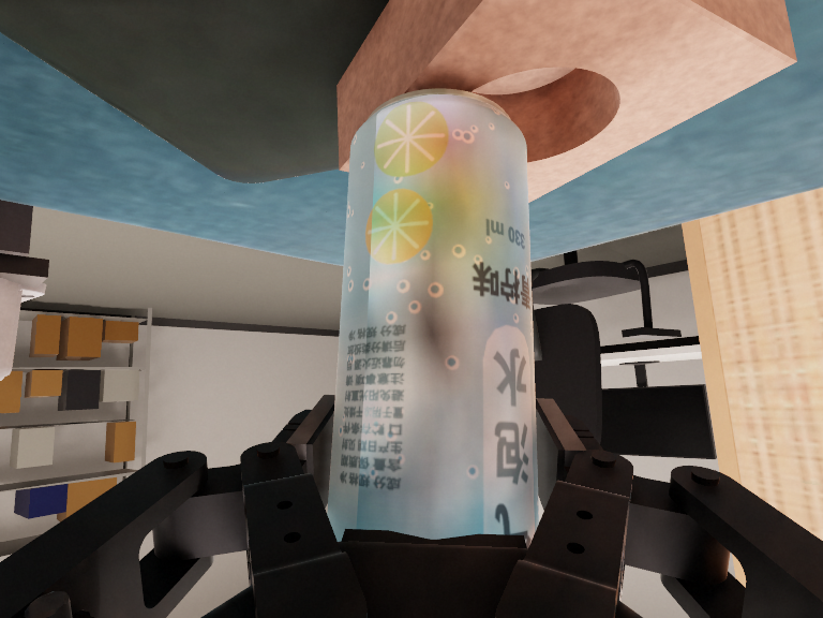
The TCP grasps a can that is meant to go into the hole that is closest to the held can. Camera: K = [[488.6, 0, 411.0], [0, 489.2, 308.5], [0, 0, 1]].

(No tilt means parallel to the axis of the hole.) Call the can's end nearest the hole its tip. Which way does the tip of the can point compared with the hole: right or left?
Right
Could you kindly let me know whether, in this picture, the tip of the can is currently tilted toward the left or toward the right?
The tip is tilted toward the right.
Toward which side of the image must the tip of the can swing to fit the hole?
Left
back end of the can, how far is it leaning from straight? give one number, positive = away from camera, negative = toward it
-4°
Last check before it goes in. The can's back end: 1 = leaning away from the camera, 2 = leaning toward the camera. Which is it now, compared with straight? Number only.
2
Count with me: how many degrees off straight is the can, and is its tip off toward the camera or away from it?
4 degrees, away from the camera.
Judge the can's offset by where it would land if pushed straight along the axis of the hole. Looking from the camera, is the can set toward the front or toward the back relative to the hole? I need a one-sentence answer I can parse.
It is set toward the front.
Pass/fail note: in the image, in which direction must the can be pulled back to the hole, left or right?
Right
